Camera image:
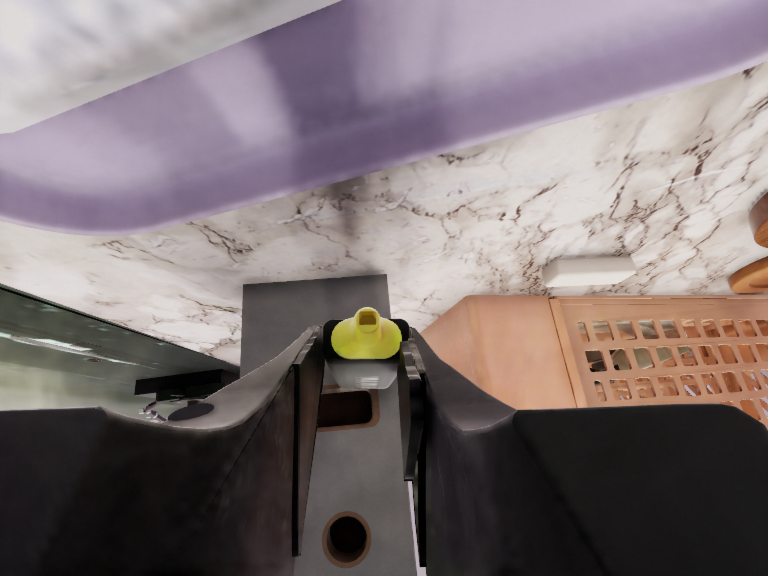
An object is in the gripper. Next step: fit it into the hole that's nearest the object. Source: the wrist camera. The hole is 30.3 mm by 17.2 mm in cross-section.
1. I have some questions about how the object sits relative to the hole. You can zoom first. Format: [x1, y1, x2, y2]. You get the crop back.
[240, 300, 450, 510]
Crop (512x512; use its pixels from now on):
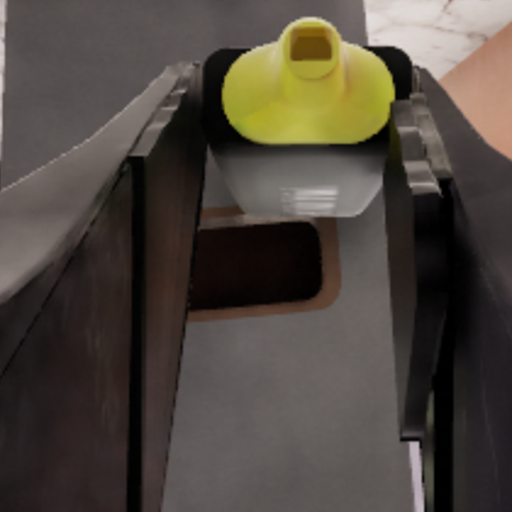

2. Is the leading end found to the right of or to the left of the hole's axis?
Right

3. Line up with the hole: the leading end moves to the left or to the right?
Left

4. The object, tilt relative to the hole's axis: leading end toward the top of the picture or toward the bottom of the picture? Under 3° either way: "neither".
neither
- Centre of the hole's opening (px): [243, 260]

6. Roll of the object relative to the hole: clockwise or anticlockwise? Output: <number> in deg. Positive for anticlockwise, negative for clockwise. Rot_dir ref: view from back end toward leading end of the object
-4

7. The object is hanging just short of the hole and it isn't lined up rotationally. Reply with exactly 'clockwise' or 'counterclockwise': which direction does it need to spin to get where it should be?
counterclockwise

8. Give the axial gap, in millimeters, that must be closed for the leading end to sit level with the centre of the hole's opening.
Unclear when looking along the axis: about 0 to 16 mm. A side view would settle it.
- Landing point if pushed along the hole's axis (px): [303, 188]

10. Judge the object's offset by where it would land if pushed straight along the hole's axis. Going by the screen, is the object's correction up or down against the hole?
The correction is down on the screen.

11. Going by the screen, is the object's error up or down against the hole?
The error is up on the screen.
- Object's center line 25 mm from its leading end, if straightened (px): [301, 164]

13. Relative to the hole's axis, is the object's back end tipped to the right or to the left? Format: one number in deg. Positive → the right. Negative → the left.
1
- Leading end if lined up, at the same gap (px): [243, 259]
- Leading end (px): [303, 187]
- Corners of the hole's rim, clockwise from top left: [164, 222], [317, 208], [324, 299], [166, 314]
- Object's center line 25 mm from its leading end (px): [304, 163]
